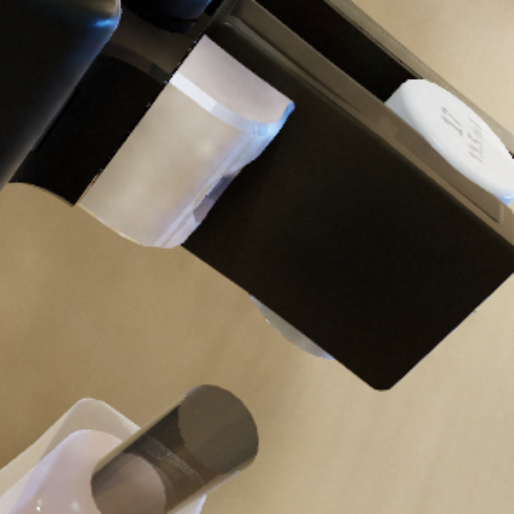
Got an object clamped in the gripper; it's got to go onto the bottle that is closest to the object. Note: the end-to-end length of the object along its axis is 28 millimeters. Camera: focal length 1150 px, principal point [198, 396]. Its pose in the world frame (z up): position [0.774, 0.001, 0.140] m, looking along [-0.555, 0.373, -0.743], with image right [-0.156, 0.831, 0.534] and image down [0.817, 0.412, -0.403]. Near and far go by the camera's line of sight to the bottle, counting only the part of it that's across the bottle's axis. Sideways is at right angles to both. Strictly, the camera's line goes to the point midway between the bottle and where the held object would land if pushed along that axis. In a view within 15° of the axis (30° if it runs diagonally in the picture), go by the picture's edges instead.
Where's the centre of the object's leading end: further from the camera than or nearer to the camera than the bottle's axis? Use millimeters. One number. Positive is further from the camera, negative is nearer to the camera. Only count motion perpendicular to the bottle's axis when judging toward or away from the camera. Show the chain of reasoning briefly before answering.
Leading end at [298, 302], bottle at [219, 428]
Gap along the axis ≈ 26.7 mm
Pushed straight on, it lands at [178, 394]
Its miss has a component of 12.5 px nearer to the camera
Scale that way ≈ 5.57 px/mm
Offset = 12.5 / 5.57 = 2.2 mm
Final answer: -2.2

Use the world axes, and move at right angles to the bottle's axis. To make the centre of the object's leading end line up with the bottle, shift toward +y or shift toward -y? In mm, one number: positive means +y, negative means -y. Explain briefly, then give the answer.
Move toward the bottom of the picture ≈ 6.9 mm, along [0.57, 0.82, 0.00]
Move further from the camera ≈ 2.3 mm, along [-0.82, 0.57, 0.00]
y: 6.9 × 0.82 + 2.3 × 0.57 = 7.0 mm
Final answer: 7.0

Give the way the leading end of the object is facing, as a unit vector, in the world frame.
[0.25, -0.03, -0.97]

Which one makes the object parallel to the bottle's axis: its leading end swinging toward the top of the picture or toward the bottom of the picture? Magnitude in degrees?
7 degrees up

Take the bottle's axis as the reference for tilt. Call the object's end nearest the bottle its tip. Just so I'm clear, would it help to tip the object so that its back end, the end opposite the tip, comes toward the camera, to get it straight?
Yes

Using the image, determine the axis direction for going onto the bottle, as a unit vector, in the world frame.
[0.00, 0.00, -1.00]
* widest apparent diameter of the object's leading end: 148 px
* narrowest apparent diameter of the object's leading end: 69 px
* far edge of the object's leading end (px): [327, 284]
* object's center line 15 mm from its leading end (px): [385, 215]
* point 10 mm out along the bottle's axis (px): [261, 398]
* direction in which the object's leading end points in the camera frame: [-0.58, 0.58, 0.57]
